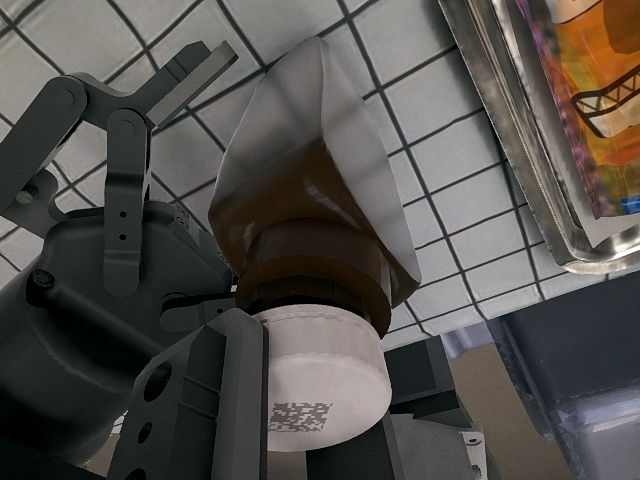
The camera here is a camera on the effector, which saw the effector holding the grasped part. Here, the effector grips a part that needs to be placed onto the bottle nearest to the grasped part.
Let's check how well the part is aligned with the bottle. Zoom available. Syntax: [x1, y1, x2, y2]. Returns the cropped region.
[170, 180, 440, 450]
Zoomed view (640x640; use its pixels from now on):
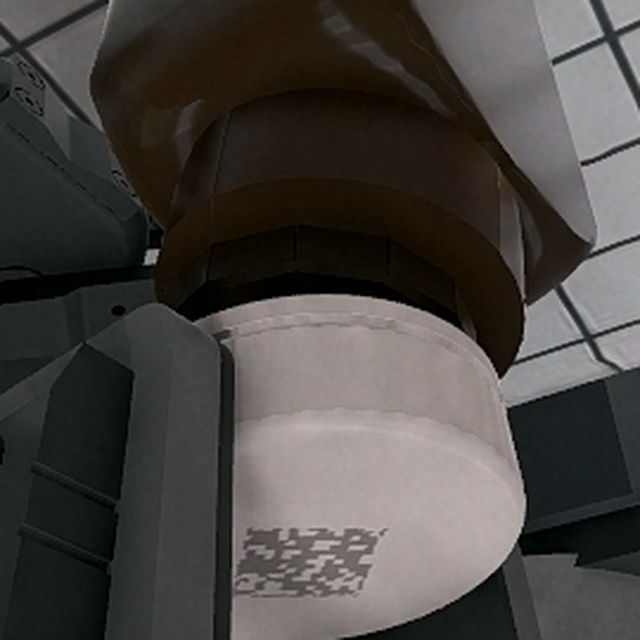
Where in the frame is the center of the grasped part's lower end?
[306, 425]
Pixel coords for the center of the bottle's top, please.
[312, 376]
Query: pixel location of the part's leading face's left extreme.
[105, 437]
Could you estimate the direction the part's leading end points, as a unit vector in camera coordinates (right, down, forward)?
[-0.11, -0.63, 0.77]
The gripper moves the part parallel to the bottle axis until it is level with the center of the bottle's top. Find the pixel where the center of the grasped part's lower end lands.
[308, 391]
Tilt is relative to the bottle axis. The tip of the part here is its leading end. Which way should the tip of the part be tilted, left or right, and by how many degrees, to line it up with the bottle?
Right, 6 degrees
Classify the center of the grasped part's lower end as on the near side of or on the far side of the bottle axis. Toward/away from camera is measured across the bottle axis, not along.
Far side
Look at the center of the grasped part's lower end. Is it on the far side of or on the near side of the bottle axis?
Far side
